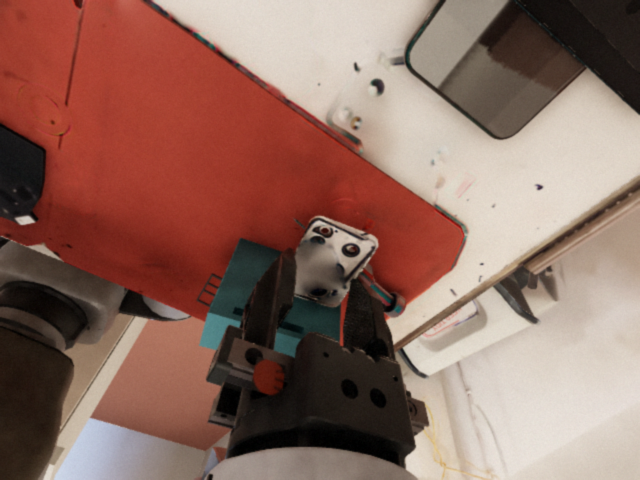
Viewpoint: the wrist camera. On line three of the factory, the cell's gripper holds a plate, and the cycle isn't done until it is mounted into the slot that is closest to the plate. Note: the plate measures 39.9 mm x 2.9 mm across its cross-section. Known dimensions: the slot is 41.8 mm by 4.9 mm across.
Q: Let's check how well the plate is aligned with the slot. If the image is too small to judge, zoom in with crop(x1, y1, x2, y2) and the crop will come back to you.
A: crop(170, 160, 400, 390)
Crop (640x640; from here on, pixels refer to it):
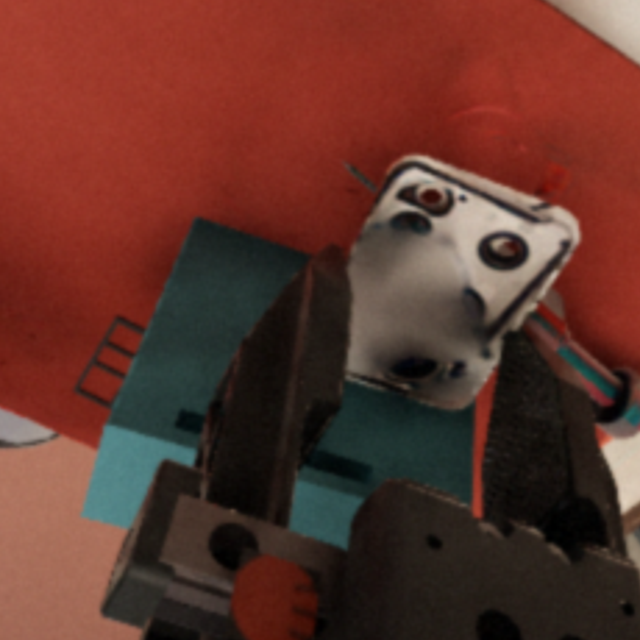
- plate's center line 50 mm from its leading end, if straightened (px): [469, 229]
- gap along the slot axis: 2 mm
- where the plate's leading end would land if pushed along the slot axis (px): [379, 391]
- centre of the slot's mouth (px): [276, 447]
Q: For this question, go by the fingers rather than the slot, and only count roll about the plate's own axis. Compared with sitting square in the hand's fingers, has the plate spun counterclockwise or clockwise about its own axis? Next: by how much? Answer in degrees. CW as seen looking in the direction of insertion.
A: 0.0°
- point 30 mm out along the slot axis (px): [319, 354]
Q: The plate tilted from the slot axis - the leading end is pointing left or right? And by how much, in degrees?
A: left, 0.8°
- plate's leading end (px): [382, 386]
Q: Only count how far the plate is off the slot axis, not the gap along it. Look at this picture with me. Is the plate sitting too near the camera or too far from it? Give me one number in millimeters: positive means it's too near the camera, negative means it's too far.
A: -27 mm
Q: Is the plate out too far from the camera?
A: Yes
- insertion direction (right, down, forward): [-0.36, 0.72, 0.60]
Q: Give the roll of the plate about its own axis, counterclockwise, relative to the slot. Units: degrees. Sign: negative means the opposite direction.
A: 1.0
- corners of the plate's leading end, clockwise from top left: [308, 358], [455, 404], [454, 414], [306, 368]
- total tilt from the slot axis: 1.6°
